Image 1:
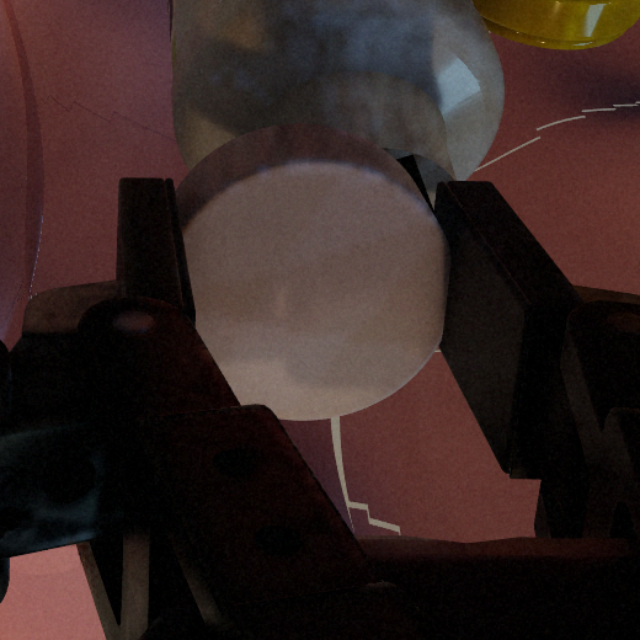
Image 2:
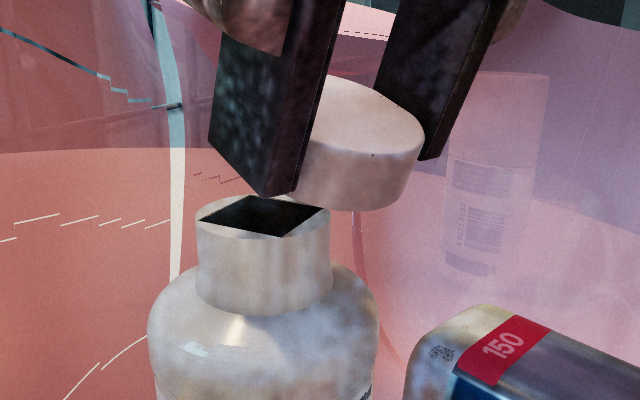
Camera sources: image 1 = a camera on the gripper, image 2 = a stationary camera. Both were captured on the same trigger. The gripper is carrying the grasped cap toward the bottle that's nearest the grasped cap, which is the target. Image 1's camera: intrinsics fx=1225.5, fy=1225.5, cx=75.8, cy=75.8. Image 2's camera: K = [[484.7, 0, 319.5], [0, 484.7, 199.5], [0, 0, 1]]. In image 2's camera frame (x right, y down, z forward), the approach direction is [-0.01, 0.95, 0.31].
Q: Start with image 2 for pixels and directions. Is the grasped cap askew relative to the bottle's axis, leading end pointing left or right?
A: left

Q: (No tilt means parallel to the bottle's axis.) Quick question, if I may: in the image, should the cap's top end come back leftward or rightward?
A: It should come back 13.3° leftward.

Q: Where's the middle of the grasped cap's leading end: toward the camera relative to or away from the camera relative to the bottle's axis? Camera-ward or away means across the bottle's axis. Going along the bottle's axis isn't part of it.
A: away

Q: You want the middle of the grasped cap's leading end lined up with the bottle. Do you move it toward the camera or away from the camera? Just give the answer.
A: toward

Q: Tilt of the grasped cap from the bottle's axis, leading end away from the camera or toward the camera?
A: away

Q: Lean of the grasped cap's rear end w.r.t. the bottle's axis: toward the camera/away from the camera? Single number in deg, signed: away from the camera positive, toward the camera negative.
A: -16.0

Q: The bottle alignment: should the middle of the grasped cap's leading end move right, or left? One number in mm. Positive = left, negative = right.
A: 13.4
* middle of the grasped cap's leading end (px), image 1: (294, 251)
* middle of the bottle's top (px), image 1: (362, 221)
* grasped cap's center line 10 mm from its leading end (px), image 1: (304, 285)
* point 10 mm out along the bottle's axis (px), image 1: (373, 271)
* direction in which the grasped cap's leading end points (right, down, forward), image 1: [0.03, -0.31, 0.95]
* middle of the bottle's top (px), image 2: (263, 213)
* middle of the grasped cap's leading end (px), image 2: (322, 159)
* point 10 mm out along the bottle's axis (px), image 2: (262, 170)
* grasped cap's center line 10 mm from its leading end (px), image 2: (334, 119)
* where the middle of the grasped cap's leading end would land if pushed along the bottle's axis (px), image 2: (322, 208)
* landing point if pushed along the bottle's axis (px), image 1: (284, 193)

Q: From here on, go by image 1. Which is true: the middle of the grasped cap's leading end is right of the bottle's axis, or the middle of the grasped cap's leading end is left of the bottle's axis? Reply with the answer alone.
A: left

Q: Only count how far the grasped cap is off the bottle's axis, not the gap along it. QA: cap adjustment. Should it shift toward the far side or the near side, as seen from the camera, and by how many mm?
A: Far side, 8.9 mm

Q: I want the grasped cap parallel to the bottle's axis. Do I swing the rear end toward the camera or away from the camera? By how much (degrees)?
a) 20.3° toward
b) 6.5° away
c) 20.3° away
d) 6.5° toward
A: c
